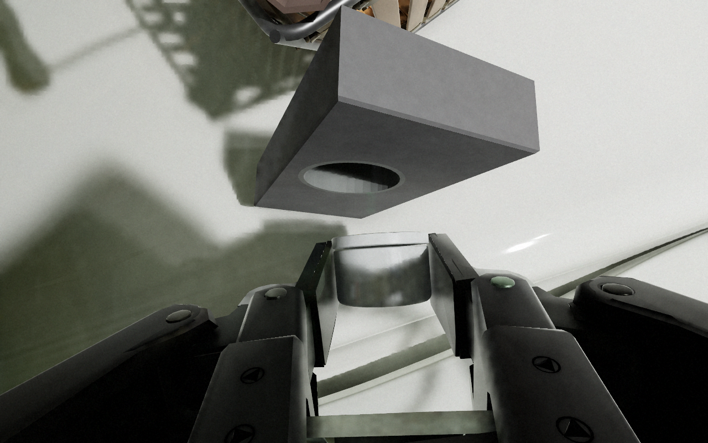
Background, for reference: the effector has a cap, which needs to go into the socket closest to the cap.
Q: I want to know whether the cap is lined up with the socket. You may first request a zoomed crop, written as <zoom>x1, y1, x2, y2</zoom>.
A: <zoom>250, 120, 510, 380</zoom>
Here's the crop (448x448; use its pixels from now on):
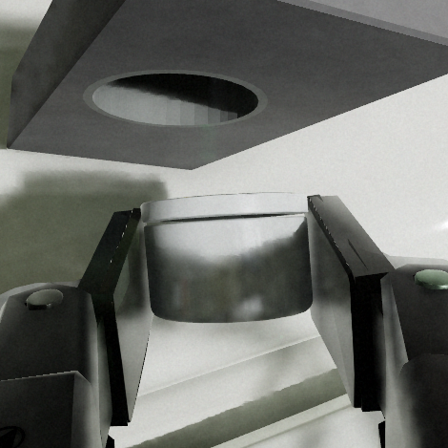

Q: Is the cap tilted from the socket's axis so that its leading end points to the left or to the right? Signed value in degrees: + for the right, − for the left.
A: -4

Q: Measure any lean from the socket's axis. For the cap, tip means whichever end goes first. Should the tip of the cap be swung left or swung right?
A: It should be swung right.

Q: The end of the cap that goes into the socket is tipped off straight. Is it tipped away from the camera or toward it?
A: toward

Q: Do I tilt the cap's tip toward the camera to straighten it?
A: No.

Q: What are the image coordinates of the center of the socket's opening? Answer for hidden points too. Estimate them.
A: (175, 103)

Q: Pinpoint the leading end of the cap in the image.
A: (222, 199)

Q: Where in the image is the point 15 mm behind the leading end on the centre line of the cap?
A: (227, 281)

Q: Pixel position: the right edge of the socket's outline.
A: (258, 104)

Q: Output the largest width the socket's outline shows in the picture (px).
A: 165

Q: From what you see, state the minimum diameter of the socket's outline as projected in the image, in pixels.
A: 52

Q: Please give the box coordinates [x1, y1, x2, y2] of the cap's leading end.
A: [141, 191, 306, 205]

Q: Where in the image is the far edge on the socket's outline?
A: (177, 125)

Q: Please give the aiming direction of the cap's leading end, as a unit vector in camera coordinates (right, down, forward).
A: [-0.06, -0.99, 0.11]

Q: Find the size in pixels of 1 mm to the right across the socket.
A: 5.1

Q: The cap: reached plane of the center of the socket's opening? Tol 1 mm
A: no

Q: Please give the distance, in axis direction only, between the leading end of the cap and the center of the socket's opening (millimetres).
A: 19

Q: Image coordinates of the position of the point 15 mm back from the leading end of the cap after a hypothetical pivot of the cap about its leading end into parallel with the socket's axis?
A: (221, 281)

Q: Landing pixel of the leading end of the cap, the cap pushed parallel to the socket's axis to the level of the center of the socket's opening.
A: (223, 102)

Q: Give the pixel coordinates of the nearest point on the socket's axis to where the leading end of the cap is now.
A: (172, 199)

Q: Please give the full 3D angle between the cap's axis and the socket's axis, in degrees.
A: 7
